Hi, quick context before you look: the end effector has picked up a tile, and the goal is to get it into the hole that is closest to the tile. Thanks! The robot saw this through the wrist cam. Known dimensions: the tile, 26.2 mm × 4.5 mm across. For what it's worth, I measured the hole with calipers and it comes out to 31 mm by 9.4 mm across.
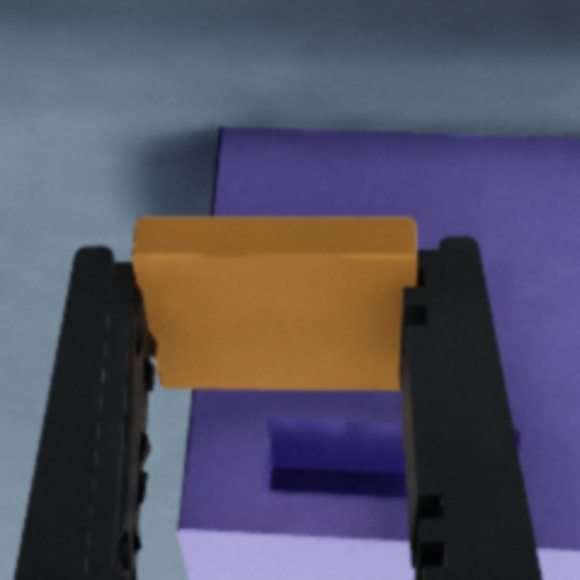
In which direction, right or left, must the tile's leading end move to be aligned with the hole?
Right
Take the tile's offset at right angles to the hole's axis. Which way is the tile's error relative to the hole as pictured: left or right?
Left
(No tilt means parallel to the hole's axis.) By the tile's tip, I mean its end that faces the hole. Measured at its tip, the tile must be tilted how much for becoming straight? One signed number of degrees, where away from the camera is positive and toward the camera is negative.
+2°
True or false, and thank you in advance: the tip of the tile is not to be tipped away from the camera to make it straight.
False
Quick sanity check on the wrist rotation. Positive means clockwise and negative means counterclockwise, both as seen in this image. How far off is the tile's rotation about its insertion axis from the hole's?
-2°
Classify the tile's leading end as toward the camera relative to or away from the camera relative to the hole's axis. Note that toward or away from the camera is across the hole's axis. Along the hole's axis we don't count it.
Toward
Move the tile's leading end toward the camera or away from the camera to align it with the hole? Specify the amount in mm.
Away, 1 mm
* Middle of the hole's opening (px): (392, 459)
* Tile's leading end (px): (284, 371)
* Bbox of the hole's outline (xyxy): [261, 417, 523, 504]
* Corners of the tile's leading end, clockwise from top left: (163, 351), (407, 353), (409, 391), (160, 390)
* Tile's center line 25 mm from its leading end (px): (274, 242)
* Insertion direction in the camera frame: [0.05, 0.61, 0.79]
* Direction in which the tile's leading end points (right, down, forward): [0.06, 0.64, 0.77]
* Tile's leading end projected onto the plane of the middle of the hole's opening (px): (290, 468)
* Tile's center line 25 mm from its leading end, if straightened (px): (277, 251)
